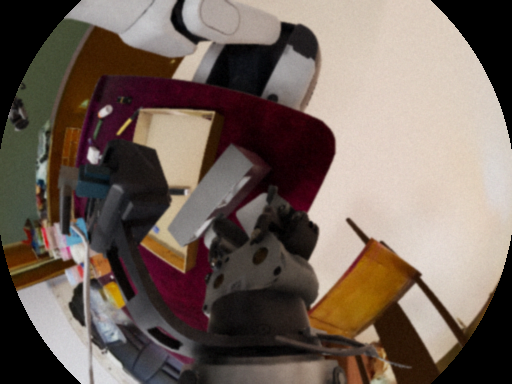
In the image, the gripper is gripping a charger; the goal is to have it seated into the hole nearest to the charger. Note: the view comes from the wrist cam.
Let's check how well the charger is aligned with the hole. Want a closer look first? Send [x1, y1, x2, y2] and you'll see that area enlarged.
[200, 150, 300, 250]
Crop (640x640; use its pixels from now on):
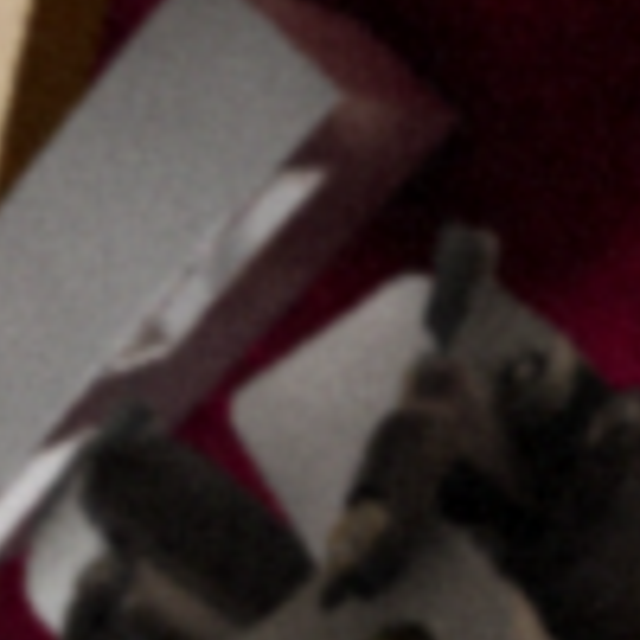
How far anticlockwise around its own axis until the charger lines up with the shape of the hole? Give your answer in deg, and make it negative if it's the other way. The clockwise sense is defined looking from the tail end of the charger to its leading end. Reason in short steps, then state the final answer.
Across its leading end, its midline runs from (244, 406) to (423, 282)
Matched to the hole, that would run from (256, 408) to (415, 277)
So it's rolled about 16° clockwise
Final answer: +16
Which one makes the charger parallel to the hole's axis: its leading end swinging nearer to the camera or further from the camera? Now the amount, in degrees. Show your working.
If it were straight, the charger would be seen about 83° from end-on
It's seen about 73° from end-on
Its tail end leans 83 - 73 = 10° nearer to the camera, so its leading end points further from the camera
Final answer: Nearer, 10°
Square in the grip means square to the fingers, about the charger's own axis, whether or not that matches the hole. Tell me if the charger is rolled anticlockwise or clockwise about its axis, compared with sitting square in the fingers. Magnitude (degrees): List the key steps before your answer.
Across its leading end, its midline runs from (244, 406) to (423, 282)
Square in the fingers, that would run from (256, 408) to (415, 277)
So it's rolled about 16° clockwise
Final answer: Clockwise, 16°
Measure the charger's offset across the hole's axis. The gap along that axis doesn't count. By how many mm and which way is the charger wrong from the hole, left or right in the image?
6.2 mm right
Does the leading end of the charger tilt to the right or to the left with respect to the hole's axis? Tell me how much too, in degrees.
Right, 10°
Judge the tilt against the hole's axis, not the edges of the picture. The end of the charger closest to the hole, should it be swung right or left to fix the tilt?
It should be swung left.
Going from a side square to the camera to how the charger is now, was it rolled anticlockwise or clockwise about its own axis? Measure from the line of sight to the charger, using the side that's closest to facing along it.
Anticlockwise
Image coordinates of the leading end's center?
(333, 344)
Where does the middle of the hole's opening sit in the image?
(217, 271)
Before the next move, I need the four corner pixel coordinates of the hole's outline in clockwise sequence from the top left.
(271, 186), (314, 184), (172, 343), (118, 360)
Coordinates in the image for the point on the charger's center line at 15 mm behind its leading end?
(377, 411)
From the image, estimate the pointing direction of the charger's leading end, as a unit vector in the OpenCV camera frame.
[-0.53, -0.78, 0.33]
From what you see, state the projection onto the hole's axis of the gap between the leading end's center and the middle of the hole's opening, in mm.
26.3 mm
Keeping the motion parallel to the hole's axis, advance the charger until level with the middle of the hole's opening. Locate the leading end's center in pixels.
(236, 244)
